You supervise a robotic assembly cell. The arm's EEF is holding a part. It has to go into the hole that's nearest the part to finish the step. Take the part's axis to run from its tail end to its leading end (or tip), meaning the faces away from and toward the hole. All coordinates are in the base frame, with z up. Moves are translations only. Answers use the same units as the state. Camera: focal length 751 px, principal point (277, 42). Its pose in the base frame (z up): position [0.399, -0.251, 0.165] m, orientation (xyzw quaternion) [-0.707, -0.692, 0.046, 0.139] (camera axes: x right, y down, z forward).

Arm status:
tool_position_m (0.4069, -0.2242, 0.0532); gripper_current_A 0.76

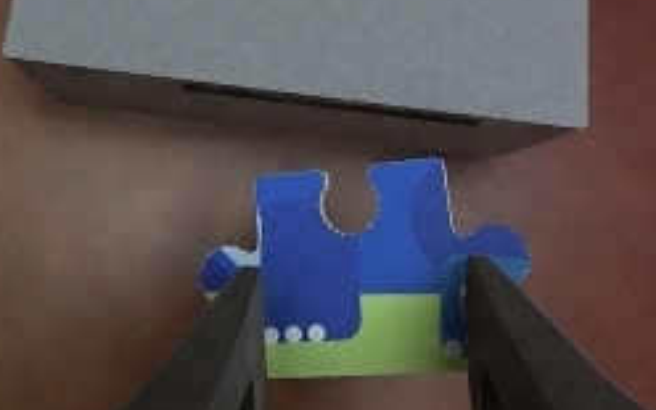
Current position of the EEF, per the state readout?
(0.4069, -0.2242, 0.0532)
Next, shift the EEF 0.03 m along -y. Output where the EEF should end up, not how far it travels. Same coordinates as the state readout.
(0.4069, -0.2542, 0.0532)
